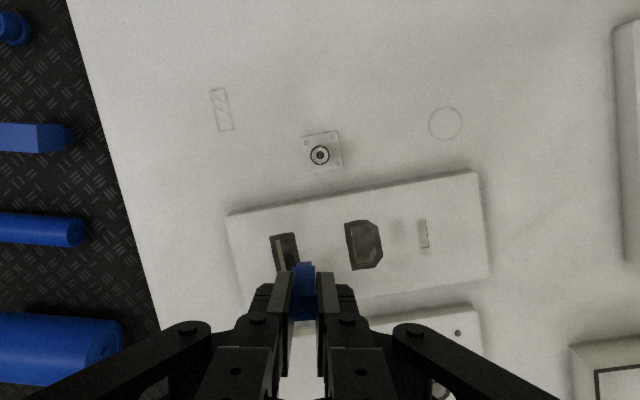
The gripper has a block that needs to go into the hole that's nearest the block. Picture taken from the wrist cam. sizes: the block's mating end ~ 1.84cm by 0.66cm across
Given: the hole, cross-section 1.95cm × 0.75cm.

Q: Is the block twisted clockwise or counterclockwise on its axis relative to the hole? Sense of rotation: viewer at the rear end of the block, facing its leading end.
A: clockwise
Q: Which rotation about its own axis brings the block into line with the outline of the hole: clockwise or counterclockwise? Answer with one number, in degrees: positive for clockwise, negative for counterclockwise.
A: -6
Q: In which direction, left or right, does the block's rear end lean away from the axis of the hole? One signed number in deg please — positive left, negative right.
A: -4
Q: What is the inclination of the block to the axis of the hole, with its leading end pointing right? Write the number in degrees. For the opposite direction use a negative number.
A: -4
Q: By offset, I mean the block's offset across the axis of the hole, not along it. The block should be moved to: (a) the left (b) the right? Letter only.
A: a
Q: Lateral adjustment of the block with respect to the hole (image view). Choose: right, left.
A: Left
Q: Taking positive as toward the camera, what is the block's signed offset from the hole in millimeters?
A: -2 mm
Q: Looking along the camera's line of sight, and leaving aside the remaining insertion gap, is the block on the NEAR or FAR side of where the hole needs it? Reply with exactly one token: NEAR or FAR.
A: FAR
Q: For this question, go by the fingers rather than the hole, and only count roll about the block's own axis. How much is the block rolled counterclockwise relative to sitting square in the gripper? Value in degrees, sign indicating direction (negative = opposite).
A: +6
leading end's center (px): (305, 281)
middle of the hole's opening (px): (286, 258)
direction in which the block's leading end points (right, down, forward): [-0.02, -0.17, 0.98]
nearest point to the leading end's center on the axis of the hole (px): (281, 269)
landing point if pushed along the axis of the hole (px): (308, 269)
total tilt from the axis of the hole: 5°
